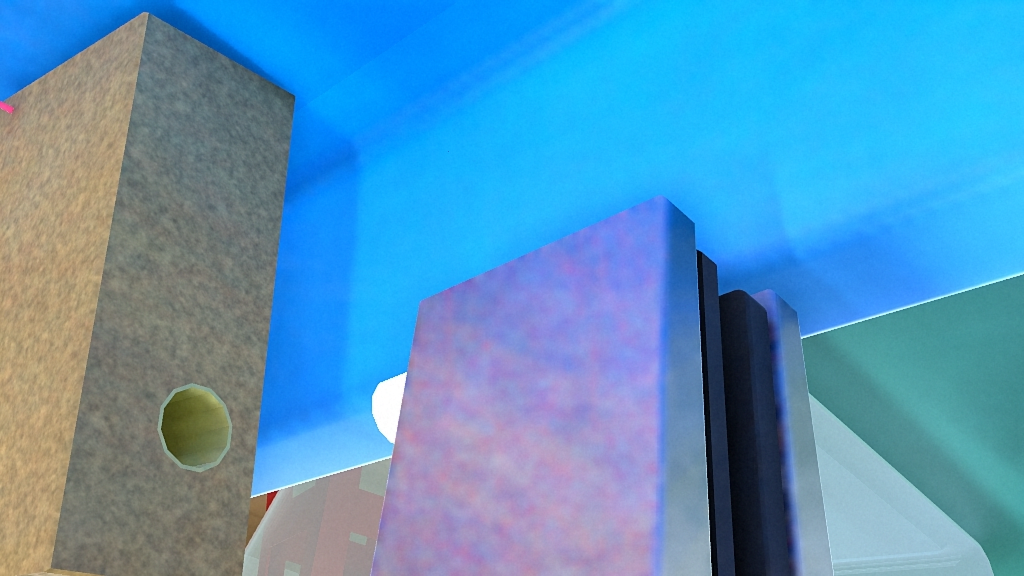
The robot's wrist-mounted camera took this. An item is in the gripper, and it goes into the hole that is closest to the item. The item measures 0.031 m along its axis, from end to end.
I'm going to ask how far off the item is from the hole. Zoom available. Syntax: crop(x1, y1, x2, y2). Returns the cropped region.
crop(70, 106, 540, 576)
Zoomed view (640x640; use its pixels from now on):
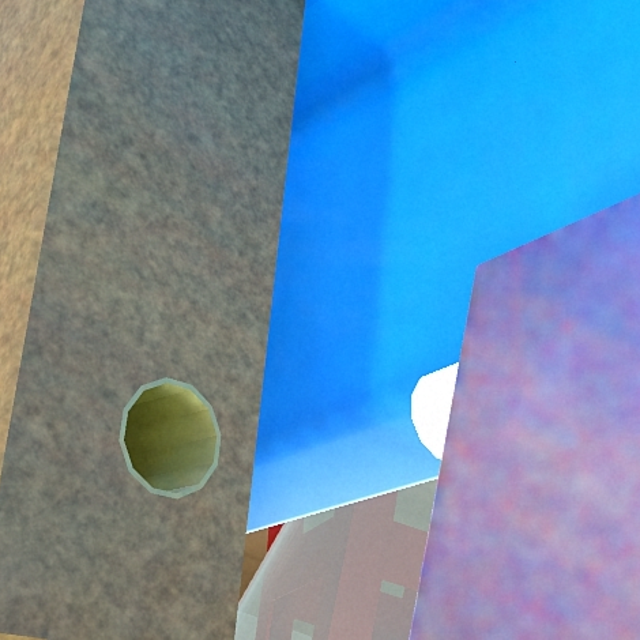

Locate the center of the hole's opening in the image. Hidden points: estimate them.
[171, 437]

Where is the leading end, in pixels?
[445, 417]

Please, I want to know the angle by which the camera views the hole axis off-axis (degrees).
37 degrees

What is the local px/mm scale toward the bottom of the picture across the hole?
13.5

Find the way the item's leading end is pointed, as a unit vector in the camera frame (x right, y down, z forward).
[-0.76, 0.32, 0.56]

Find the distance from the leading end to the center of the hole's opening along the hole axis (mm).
23.3 mm

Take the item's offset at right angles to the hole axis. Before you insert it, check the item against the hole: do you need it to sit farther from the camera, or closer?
Closer

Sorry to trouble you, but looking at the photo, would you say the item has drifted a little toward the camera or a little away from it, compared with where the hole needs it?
away

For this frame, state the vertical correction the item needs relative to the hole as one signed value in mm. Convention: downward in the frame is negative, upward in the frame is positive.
+2.9 mm

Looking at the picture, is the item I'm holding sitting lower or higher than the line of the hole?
lower
